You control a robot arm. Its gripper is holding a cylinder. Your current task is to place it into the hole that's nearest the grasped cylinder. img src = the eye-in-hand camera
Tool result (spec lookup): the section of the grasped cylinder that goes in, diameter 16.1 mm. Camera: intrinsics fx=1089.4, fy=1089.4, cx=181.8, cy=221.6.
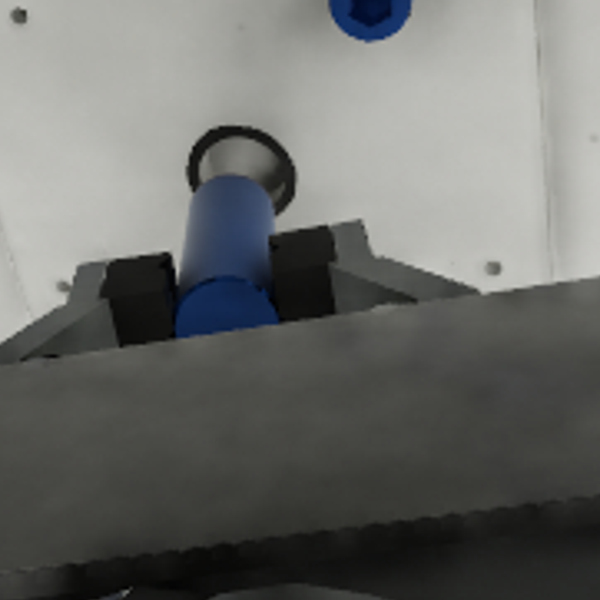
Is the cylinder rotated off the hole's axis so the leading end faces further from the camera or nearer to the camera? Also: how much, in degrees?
15° further
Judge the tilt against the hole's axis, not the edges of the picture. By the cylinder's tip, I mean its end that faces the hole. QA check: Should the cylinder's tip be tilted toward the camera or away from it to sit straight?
The tip should be tilted 15° toward the camera.
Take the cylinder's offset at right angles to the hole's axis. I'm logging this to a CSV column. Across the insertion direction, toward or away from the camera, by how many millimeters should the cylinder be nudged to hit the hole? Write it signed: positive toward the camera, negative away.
2
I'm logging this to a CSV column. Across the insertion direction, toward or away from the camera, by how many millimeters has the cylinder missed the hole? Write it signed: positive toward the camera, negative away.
-2
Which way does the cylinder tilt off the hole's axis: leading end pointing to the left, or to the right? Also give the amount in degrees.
7° left
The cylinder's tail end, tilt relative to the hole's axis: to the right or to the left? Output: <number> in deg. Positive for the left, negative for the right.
-7
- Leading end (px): [230, 213]
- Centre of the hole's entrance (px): [241, 177]
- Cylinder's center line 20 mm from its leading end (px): [229, 251]
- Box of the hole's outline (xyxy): [199, 137, 284, 215]
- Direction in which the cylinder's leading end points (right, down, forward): [0.06, -0.33, 0.94]
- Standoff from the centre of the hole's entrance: 11 mm
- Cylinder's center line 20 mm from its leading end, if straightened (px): [206, 270]
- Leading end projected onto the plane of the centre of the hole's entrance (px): [242, 187]
